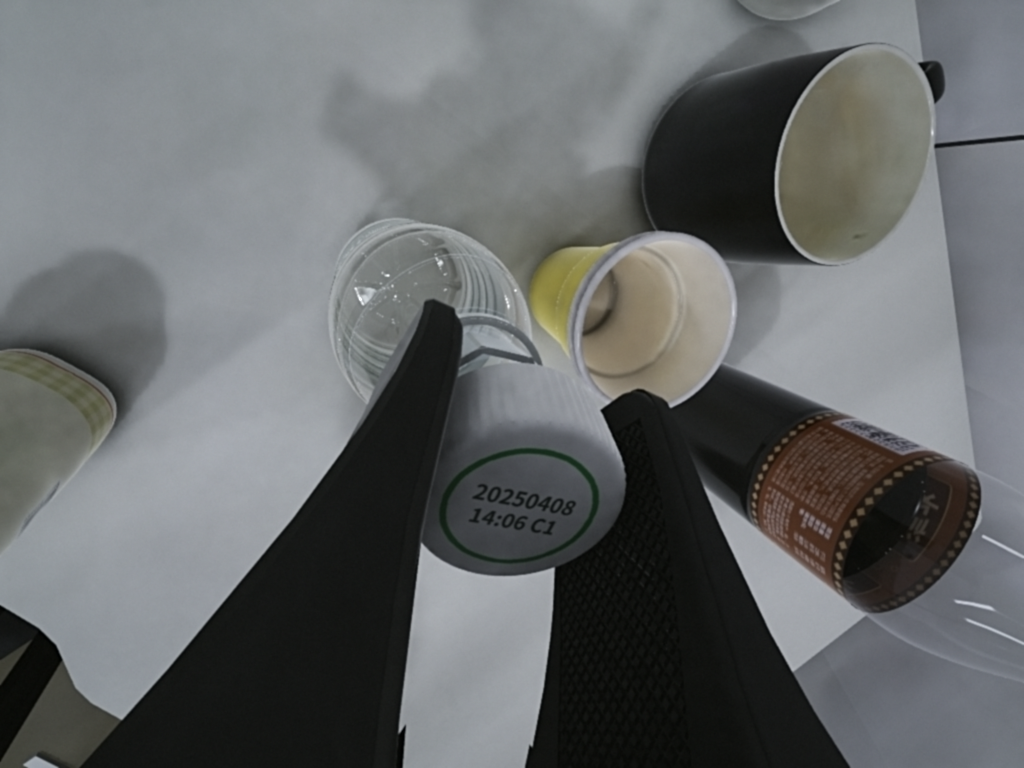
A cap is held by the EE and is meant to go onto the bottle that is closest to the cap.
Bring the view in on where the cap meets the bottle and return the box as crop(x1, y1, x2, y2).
crop(360, 220, 710, 570)
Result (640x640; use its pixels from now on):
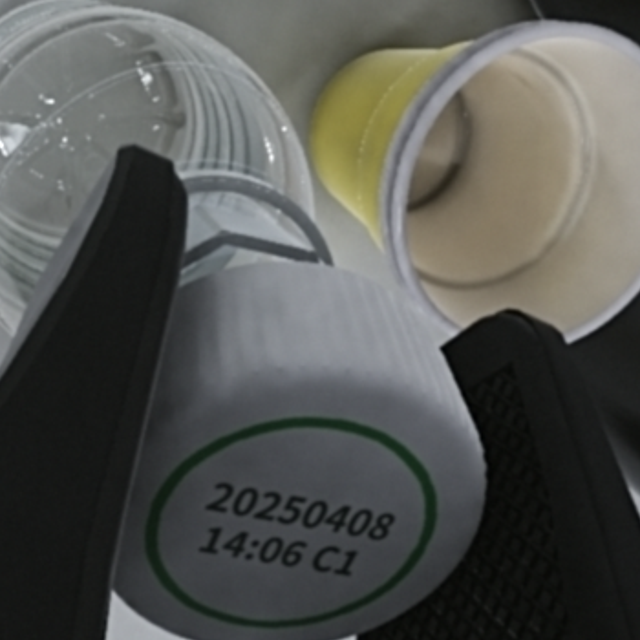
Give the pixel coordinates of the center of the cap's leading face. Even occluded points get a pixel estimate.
[271, 410]
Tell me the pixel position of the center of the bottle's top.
[238, 353]
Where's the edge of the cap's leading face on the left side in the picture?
[91, 415]
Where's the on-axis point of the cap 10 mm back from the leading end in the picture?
[285, 491]
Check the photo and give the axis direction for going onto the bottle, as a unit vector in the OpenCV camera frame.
[-0.30, -0.32, 0.90]
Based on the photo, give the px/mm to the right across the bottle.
9.6
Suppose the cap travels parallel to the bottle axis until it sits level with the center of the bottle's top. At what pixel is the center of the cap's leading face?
[232, 353]
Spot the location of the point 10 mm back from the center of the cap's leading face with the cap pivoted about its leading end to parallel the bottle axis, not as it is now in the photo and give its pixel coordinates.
[309, 466]
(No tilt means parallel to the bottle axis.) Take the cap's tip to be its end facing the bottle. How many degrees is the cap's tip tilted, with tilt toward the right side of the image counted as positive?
10°
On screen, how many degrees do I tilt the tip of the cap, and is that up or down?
13°, down
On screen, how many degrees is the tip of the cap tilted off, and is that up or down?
13°, up
